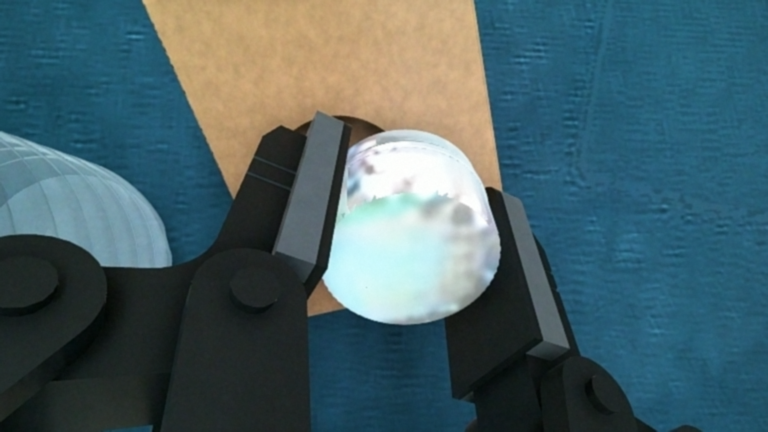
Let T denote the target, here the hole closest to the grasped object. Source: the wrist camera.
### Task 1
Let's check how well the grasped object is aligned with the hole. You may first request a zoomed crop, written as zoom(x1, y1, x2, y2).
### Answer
zoom(190, 0, 590, 400)
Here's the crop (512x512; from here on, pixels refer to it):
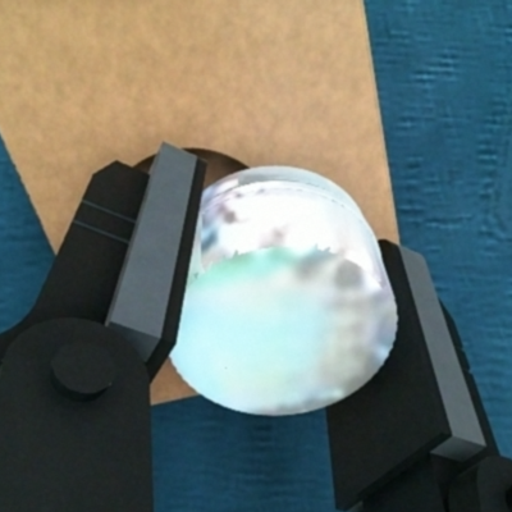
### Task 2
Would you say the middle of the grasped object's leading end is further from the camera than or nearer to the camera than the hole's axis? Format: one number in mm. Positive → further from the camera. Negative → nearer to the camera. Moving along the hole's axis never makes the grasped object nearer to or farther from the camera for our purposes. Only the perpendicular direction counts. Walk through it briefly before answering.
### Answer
Leading end at (271, 256), hole at (194, 240)
Gap along the axis ≈ 26.1 mm
Pushed straight in, it lands at (264, 201)
Its miss has a component of 42.7 px nearer to the camera
Scale that way ≈ 4.63 px/mm
Offset = 42.7 / 4.63 = 9.2 mm
Answer: -9.2
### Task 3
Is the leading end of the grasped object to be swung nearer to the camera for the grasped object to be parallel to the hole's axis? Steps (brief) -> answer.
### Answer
Leading end at (271, 256)
10 mm back along its center line: (276, 296)
If it were straight, that would be at (274, 286)
The difference has a component of 10.6 px further from the camera
At about 6.19 px/mm, that's 10.6 / 6.19 = 1.7 mm
Its rear end leans asin(1.7 / 10) = 10° that way, so its leading end points nearer to the camera
Answer: no
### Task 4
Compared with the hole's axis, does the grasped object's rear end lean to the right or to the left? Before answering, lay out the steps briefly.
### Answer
Leading end at (271, 256)
10 mm back along its center line: (276, 296)
If it were straight, that would be at (274, 286)
The difference has a component of 2.8 px to the right
At about 6.99 px/mm, that's 2.8 / 6.99 = 0.4 mm
Its rear end leans asin(0.4 / 10) = 2° that way, so its leading end points to the left
Answer: right
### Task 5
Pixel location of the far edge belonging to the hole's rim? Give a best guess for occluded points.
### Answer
(192, 320)
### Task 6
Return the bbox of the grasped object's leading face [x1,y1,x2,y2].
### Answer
[172, 165, 369, 330]
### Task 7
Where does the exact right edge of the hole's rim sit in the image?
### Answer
(287, 245)
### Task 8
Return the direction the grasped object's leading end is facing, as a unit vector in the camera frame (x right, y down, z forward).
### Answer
[-0.04, -0.60, 0.80]
